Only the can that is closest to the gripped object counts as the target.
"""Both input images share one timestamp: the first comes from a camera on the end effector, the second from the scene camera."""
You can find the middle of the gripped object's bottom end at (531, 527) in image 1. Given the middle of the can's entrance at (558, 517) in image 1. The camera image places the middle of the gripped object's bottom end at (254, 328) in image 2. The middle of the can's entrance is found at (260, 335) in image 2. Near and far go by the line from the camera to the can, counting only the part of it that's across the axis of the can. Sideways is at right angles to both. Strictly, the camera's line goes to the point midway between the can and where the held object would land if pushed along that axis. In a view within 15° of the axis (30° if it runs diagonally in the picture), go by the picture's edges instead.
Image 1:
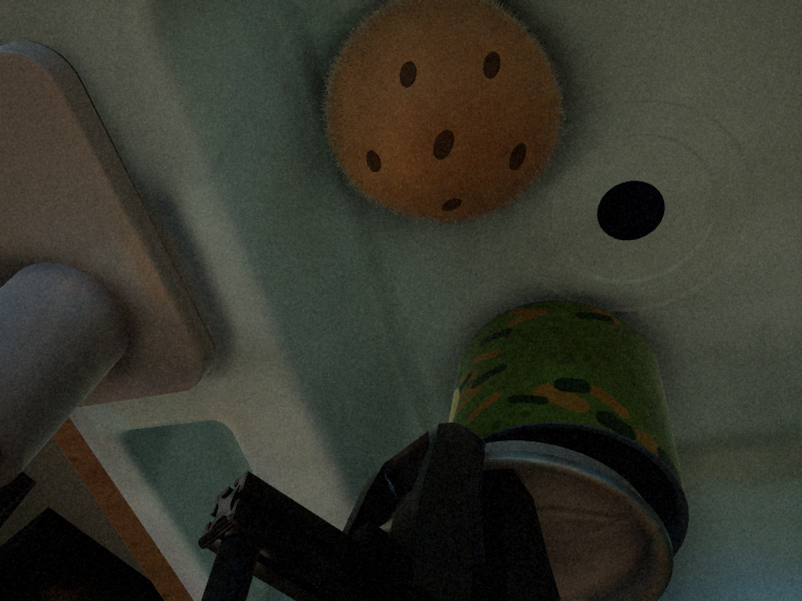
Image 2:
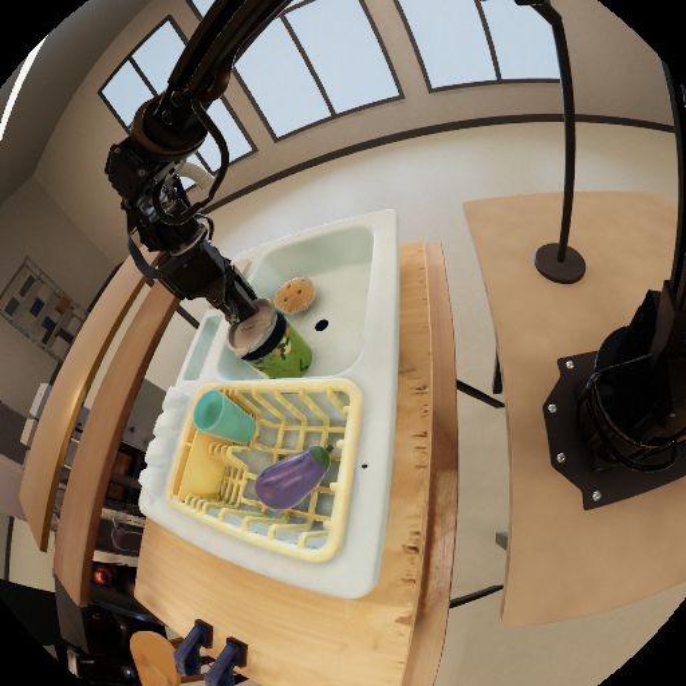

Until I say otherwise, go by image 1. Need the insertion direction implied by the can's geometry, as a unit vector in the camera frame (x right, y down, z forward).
[0.17, -0.52, 0.84]
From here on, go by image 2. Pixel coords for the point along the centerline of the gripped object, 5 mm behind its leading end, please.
(251, 326)
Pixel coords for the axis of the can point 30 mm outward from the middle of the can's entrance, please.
(243, 317)
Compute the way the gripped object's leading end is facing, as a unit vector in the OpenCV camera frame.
[0.43, 0.51, 0.74]
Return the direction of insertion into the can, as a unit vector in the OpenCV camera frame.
[0.38, 0.54, 0.75]
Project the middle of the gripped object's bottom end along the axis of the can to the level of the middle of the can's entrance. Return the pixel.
(257, 332)
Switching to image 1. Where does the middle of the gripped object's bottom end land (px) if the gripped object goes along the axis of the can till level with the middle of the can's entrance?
(531, 508)
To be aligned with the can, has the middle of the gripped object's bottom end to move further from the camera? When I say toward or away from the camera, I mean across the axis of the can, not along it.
yes
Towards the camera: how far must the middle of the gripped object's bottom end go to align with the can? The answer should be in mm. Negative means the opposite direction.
-2.9
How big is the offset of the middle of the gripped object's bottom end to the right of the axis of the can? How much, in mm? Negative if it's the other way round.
-6.6
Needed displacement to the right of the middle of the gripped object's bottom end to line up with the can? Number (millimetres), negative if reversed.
6.6
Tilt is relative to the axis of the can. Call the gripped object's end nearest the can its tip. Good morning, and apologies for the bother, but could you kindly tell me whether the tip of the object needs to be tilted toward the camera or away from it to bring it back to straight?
Away
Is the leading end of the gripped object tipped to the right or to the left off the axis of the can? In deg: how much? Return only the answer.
right, 3°
